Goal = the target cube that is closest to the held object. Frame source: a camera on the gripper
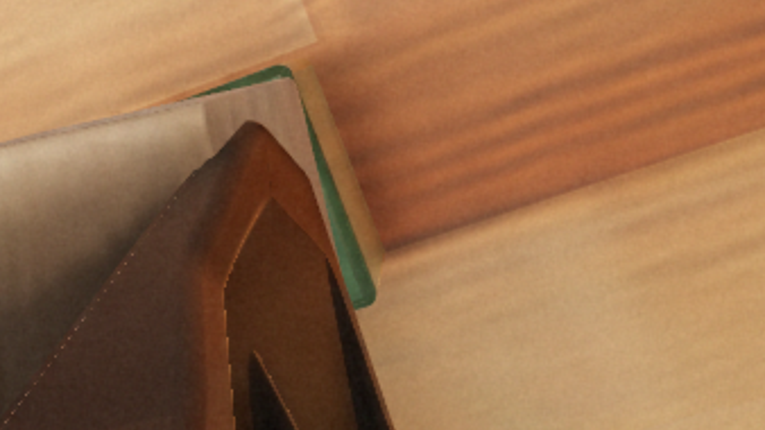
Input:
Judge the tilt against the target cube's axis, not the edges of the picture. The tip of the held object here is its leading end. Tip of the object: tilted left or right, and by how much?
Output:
Right by 9°
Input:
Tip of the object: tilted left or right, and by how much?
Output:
Right by 9°
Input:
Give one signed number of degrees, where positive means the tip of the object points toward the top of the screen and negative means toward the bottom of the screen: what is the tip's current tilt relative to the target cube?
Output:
2
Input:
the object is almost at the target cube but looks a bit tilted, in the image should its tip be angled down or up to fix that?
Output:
its tip should be angled down.
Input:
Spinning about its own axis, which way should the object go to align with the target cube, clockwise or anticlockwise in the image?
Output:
It should go anticlockwise.
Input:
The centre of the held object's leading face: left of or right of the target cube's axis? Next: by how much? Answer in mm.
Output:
0 mm
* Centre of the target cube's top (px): (217, 222)
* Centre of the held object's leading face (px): (195, 238)
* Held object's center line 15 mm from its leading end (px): (143, 268)
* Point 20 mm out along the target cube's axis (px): (186, 254)
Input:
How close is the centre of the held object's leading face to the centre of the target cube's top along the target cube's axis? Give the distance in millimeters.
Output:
Hard to tell when looking along the axis: probably 1 to 18 mm. A side view would help.
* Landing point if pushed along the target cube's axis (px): (215, 218)
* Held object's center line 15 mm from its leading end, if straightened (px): (168, 265)
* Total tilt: 10°
